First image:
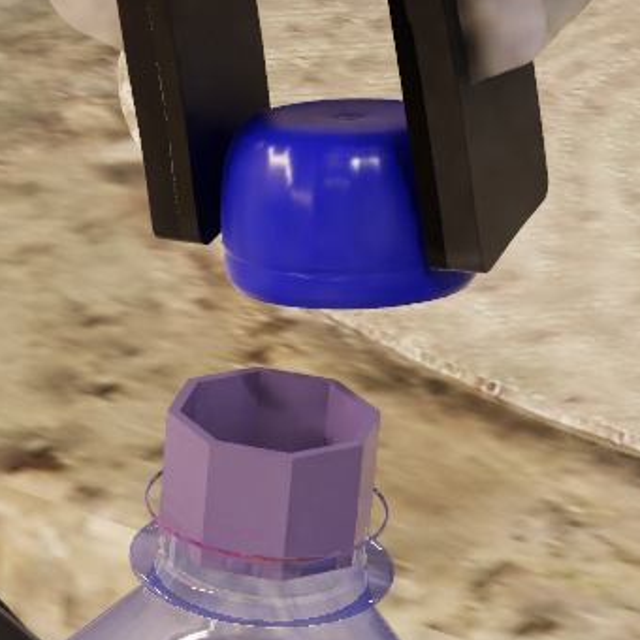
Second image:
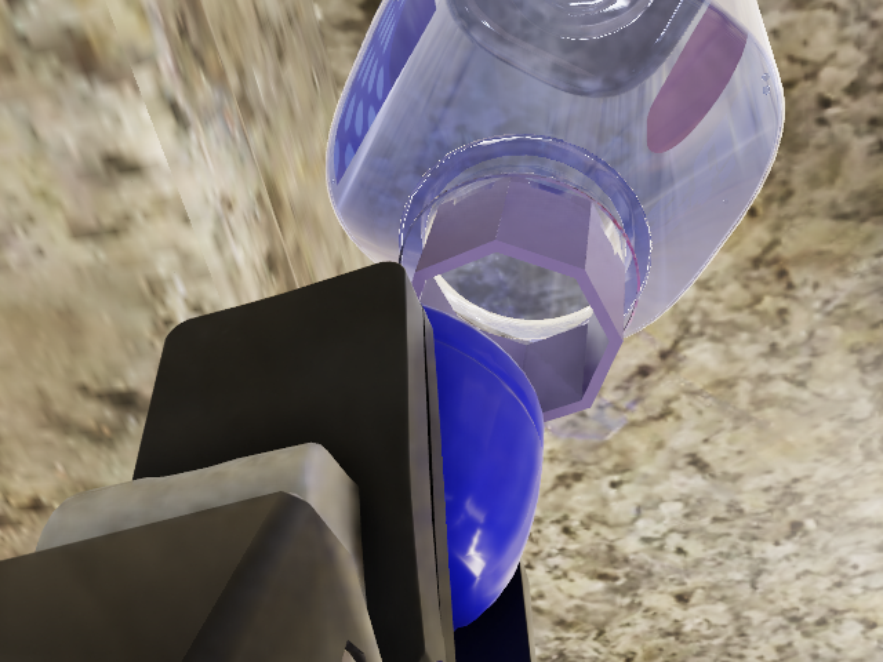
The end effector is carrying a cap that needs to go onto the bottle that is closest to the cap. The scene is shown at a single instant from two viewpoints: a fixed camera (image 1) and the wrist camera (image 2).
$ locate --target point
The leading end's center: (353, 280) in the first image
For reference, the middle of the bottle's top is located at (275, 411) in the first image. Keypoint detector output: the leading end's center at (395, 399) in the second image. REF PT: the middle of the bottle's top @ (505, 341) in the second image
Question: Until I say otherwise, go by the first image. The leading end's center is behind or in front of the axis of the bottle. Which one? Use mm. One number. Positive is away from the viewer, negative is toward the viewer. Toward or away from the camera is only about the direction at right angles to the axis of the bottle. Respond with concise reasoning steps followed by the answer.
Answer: The first image: leading end at (353, 280), bottle at (275, 411)
The second image: leading end at (395, 399), bottle at (505, 341)
Let g be the gap along the axis, d the offset away from the first image's camera, and s the offset to the right in the first image
s ≈ 8.1 mm
In the first image it looks 16.8 mm out along the axis: 0.91 g + 0.42 d = 16.8
In the second image it looks -9.9 mm across the axis (right is positive): -0.68 d - 0.73 s = -9.9
Solving: g = 15.8 mm, d = 5.9 mm
Answer: 5.9

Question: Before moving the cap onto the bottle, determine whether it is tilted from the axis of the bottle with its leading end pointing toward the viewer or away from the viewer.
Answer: toward

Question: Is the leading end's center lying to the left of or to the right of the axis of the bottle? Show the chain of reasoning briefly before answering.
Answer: Leading end at (353, 280), bottle at (275, 411)
Gap along the axis ≈ 15.9 mm
Pushed straight on, it lands at (342, 398)
Its miss has a component of 65.7 px to the right
Scale that way ≈ 8.08 px/mm
Offset = 65.7 / 8.08 = 8.1 mm
Answer: right

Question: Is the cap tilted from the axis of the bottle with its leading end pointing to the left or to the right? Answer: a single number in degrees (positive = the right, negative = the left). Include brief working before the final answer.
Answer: Leading end at (353, 280)
20 mm back along its center line: (349, 120)
If it were straight, that would be at (367, 128)
The difference has a component of 18.9 px to the left
At about 8.26 px/mm, that's 18.9 / 8.26 = 2.3 mm
Its tail end leans asin(2.3 / 20) = 7° that way, so its leading end points to the right
Answer: 7
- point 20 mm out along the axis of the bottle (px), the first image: (288, 261)
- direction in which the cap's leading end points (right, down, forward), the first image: [0.03, 0.97, 0.26]
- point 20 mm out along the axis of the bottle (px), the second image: (482, 454)
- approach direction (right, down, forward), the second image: [0.16, -0.55, 0.82]
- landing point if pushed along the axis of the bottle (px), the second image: (422, 315)
